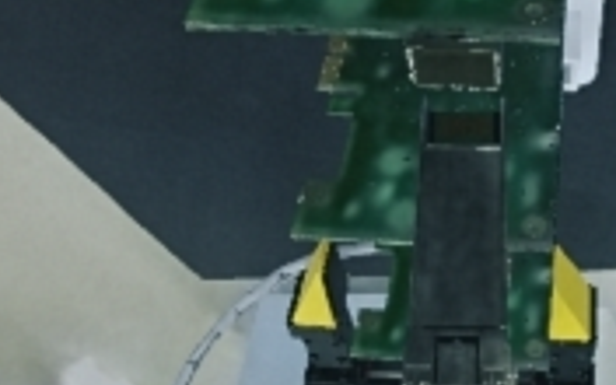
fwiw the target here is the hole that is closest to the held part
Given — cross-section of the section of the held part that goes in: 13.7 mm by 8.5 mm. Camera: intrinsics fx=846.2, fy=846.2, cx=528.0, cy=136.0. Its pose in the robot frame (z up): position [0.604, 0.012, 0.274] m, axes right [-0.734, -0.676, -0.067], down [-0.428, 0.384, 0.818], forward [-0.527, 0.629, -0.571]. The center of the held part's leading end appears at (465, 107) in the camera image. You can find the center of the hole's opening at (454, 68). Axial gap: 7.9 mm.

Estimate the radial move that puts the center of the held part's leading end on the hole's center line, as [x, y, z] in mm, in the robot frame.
[2.2, 1.7, 0.0]
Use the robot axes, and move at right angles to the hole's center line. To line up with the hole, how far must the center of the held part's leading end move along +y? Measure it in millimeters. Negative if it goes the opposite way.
+1.7
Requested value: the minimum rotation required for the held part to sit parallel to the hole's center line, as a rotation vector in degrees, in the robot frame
[-3, 4, 0]
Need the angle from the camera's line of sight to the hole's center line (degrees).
51.2
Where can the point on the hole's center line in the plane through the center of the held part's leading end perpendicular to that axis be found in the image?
(448, 105)
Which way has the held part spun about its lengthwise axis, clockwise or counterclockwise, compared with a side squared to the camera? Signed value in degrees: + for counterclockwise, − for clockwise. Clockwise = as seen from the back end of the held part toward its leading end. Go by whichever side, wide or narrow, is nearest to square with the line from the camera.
+2.0
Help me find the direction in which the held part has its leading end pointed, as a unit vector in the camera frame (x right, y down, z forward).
[-0.02, -0.83, 0.56]
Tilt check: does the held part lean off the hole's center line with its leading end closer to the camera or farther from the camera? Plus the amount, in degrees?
0.3° closer
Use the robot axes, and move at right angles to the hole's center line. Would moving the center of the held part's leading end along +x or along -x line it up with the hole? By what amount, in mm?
2.2 mm +x
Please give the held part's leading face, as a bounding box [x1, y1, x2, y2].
[421, 91, 507, 122]
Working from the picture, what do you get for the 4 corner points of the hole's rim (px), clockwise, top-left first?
(409, 48), (494, 51), (496, 88), (416, 84)
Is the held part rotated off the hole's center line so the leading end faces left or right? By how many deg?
5.0° left
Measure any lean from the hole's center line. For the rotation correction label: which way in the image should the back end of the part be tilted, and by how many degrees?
Left, 5.0°
